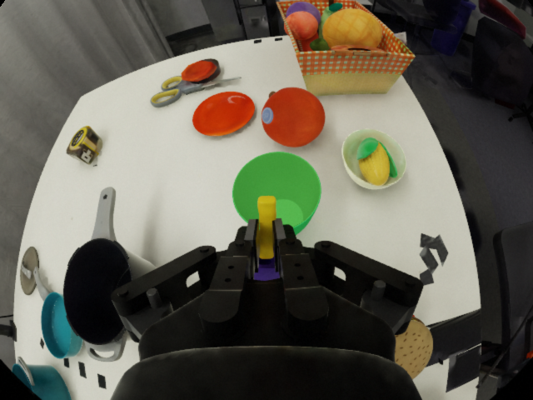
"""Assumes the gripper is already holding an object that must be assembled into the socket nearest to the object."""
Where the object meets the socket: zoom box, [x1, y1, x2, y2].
[210, 190, 310, 290]
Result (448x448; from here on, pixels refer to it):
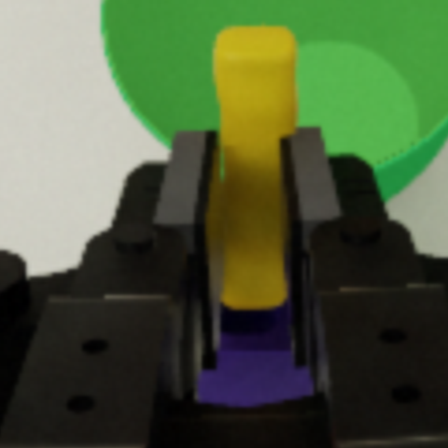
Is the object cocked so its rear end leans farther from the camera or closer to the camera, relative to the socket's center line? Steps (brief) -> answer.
If it were straight, the object would be seen about 42° from end-on
It's seen about 46° from end-on
Its rear end leans 46 - 42 = 4° farther from the camera, so its leading end points closer to the camera
Answer: Farther
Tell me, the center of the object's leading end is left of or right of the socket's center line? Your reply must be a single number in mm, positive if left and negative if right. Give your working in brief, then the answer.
Leading end at [253, 293], socket at [239, 311]
Gap along the axis ≈ 2.8 mm
Pushed straight in, it lands at [253, 304]
Its miss has a component of 13.4 px right
Scale that way ≈ 5.66 px/mm
Offset = 13.4 / 5.66 = 2.4 mm
Answer: -2.4
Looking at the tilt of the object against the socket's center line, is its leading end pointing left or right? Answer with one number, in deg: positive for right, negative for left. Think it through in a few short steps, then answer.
Leading end at [253, 293]
50 mm back along its center line: [254, 47]
If it were straight, that would be at [252, 61]
The difference has a component of 2.4 px right
At about 6.86 px/mm, that's 2.4 / 6.86 = 0.3 mm
Its rear end leans asin(0.3 / 50) = 0° that way
Answer: 0
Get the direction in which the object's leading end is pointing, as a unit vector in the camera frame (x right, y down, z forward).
[0.00, 0.87, 0.50]
